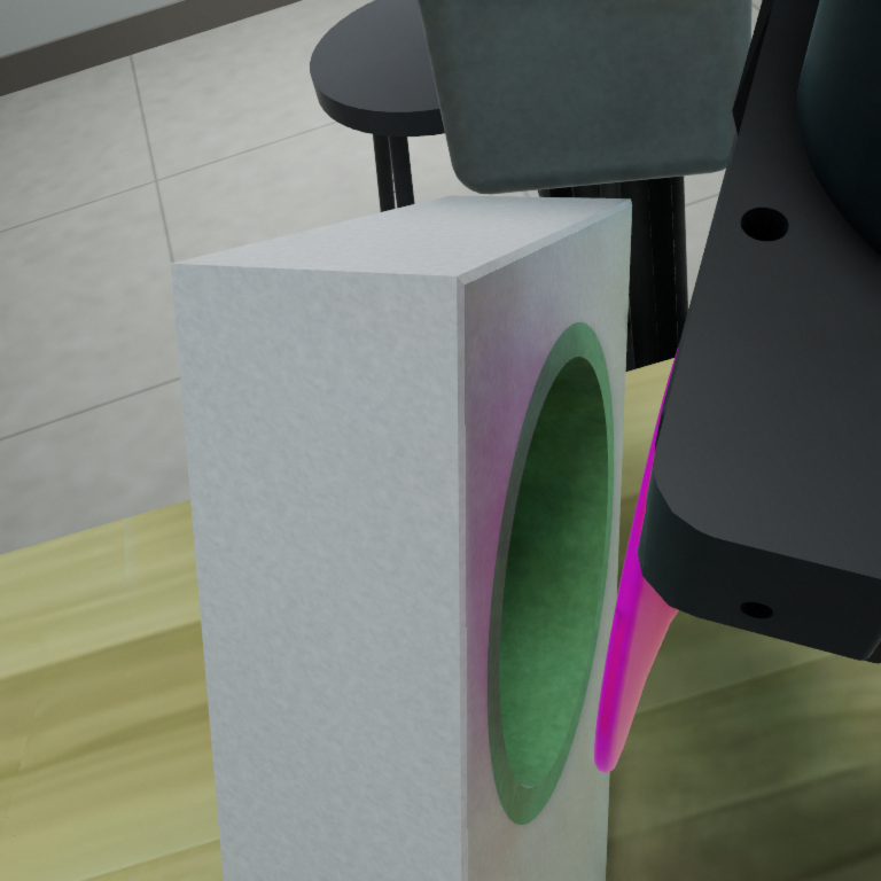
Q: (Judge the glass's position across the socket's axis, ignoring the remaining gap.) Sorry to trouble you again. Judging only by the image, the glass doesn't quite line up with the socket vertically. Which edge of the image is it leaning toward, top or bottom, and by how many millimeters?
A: Top, 7 mm
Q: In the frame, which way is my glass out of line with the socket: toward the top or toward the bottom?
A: top
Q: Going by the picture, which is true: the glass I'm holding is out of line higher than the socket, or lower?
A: higher
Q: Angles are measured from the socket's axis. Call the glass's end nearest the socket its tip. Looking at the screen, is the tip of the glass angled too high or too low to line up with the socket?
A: Too high
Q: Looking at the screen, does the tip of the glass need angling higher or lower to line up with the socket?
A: Lower
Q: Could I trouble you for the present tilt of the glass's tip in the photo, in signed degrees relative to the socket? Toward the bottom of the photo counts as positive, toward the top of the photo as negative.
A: -5°
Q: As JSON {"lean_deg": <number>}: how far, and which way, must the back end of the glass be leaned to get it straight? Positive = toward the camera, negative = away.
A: {"lean_deg": 5}
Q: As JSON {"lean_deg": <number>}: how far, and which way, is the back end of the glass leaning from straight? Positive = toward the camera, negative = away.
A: {"lean_deg": -5}
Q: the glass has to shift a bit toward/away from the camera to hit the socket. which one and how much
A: away, 19 mm
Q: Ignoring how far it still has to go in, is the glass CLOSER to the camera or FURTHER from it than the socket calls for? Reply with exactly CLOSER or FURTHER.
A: CLOSER
